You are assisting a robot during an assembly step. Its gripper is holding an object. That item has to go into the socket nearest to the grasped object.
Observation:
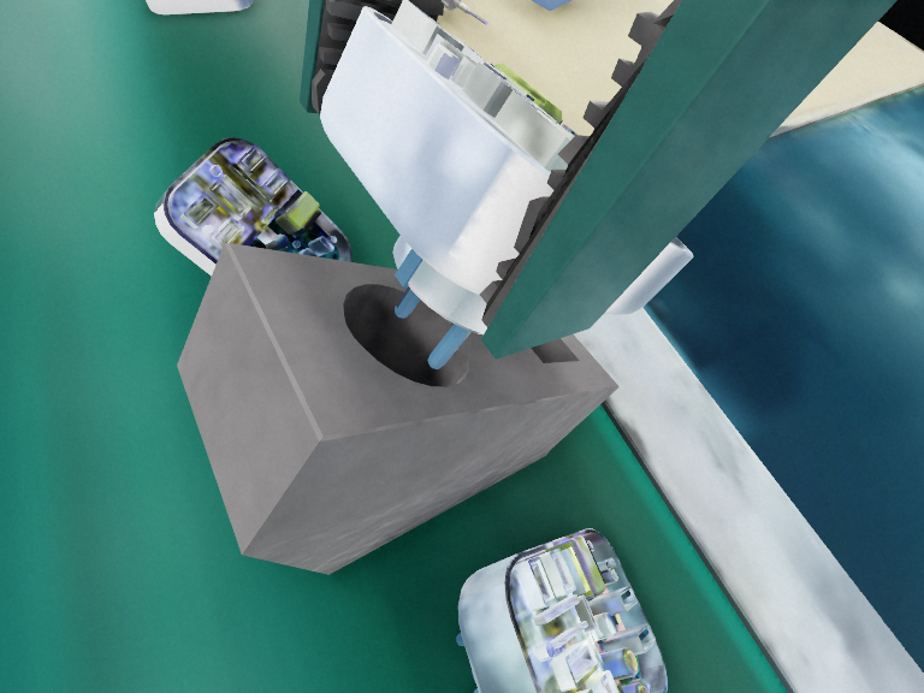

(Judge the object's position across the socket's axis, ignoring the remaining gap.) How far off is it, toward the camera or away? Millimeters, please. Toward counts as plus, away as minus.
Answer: +4 mm

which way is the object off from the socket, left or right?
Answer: right

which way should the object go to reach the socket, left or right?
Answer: left

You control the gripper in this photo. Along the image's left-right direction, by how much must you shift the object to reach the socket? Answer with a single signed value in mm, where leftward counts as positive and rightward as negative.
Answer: +2 mm
